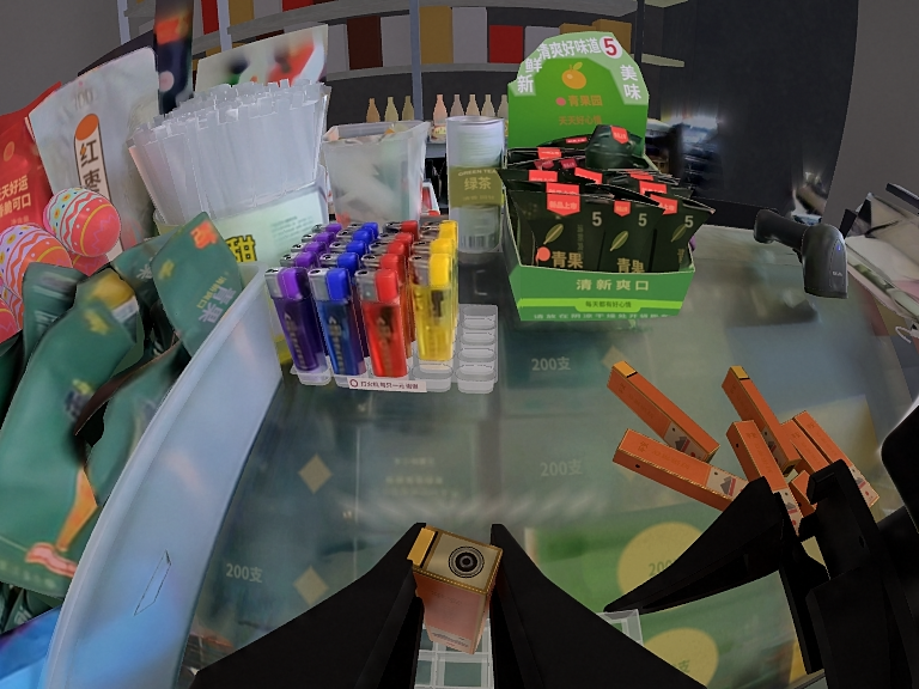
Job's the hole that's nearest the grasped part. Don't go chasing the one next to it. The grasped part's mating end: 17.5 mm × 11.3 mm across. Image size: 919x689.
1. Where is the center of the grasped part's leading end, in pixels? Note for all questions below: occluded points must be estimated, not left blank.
[456, 634]
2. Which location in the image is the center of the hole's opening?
[463, 635]
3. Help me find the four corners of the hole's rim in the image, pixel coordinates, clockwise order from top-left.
[439, 619], [488, 620], [488, 651], [438, 651]
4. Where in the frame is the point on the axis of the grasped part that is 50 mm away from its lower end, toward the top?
[455, 599]
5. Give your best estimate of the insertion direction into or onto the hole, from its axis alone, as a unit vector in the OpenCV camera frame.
[0.02, 0.79, 0.61]
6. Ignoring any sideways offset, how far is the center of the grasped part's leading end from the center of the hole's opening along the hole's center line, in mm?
Can't tell exactly when looking along the axis: about 0 to 8 mm. A look from the side would help.
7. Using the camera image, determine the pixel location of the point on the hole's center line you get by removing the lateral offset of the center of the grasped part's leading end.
[463, 635]
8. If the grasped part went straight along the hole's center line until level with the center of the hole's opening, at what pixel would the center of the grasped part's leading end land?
[456, 635]
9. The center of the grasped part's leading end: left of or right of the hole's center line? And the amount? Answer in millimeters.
Left, 2.6 mm
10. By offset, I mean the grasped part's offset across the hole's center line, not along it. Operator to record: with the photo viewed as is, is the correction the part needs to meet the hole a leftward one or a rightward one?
Rightward
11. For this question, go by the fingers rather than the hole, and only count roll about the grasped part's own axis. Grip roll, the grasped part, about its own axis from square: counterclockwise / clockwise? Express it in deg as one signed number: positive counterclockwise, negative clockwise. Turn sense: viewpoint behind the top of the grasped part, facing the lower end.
-19
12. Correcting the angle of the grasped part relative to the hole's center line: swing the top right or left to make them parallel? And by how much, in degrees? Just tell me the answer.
Left, 1°
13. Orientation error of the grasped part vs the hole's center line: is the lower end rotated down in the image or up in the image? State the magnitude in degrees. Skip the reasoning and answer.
Up, 1°
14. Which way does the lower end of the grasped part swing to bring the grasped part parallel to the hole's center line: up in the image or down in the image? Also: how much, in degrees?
Down, 1°
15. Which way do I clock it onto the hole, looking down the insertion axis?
Counterclockwise
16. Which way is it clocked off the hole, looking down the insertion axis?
Clockwise
